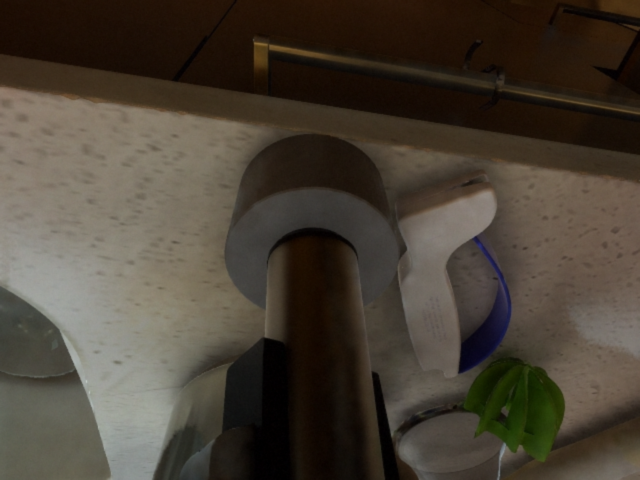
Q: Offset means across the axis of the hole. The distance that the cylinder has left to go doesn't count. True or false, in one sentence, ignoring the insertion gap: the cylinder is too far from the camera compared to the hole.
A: False, it is not too far from the camera.

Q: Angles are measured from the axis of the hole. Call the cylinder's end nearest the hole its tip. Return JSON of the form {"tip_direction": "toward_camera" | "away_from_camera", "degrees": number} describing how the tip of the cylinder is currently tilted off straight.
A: {"tip_direction": "toward_camera", "degrees": 11}

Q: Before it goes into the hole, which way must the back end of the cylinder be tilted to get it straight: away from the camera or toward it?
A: The back end must be tilted 11° toward the camera.

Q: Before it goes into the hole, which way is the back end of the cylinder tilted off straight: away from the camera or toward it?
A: The back end is tilted 11° away from the camera.
